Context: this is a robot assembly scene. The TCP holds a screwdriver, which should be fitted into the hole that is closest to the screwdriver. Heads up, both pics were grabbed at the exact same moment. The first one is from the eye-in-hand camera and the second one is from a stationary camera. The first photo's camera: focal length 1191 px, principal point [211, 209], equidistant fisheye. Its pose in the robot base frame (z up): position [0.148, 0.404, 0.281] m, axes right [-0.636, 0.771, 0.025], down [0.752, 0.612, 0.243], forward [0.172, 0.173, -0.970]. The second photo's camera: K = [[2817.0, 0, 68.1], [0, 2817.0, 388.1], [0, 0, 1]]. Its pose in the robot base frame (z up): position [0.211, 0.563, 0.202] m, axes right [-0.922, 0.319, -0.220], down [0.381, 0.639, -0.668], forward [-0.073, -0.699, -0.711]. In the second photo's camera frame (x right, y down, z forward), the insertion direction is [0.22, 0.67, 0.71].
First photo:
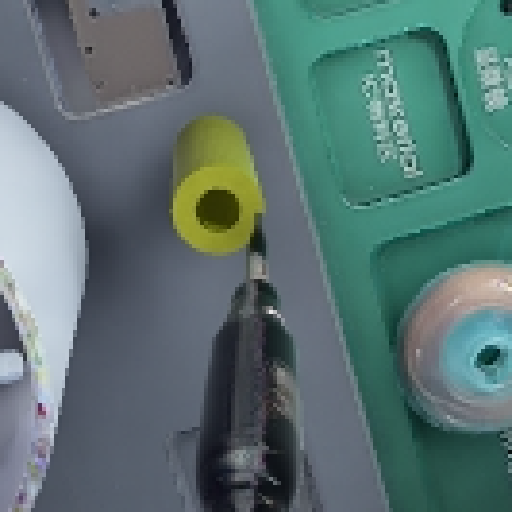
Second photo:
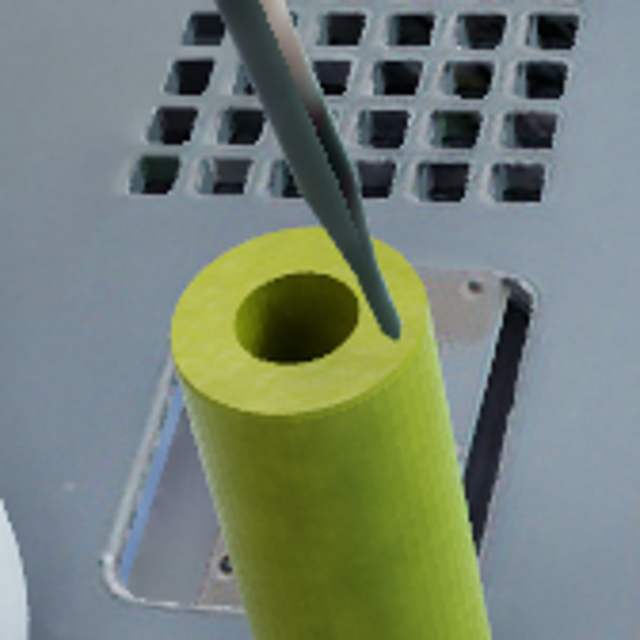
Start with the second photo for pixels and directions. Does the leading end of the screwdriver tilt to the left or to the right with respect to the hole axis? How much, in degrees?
Right, 8°
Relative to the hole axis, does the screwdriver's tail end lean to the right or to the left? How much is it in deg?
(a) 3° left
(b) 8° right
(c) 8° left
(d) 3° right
c
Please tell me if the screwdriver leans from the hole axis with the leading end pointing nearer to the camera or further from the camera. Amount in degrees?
Further, 3°
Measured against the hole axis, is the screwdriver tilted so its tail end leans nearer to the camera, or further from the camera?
Nearer
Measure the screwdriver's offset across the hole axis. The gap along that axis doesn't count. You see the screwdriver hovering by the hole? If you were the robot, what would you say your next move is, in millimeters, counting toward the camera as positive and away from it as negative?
-4.5 mm
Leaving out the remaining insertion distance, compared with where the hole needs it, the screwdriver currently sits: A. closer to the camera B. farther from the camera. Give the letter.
A
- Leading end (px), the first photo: [259, 212]
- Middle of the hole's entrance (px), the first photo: [218, 210]
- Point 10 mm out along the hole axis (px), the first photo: [219, 224]
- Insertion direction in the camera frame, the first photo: [-0.02, -0.24, 0.97]
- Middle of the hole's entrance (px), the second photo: [296, 317]
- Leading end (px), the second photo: [396, 338]
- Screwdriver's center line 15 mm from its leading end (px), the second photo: [327, 181]
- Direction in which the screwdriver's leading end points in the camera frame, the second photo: [0.35, 0.59, 0.73]
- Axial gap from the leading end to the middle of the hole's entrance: 0.9 mm
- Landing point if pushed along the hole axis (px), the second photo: [398, 348]
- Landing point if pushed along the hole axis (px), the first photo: [259, 211]
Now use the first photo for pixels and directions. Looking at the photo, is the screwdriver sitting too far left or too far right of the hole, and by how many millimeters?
Too far right, 7.2 mm
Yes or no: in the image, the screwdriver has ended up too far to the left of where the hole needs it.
No
